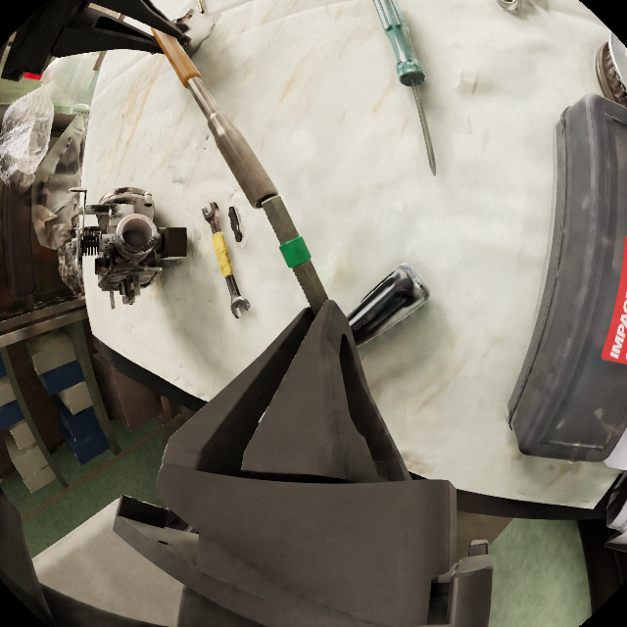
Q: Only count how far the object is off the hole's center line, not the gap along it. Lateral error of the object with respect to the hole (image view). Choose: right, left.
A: Right
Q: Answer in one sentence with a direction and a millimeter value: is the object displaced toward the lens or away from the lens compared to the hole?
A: It is displaced 2 mm toward the lens.
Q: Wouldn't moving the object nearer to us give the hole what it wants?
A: No
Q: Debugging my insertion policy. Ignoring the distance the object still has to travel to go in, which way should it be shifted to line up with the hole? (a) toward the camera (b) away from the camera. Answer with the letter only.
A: b
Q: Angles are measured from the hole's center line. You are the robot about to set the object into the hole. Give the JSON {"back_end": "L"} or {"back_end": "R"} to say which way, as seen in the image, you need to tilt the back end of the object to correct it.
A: {"back_end": "R"}
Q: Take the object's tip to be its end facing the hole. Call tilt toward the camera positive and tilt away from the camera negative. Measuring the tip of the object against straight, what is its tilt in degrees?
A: +14°
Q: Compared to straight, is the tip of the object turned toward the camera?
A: Yes
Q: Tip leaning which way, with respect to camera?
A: Toward the camera.
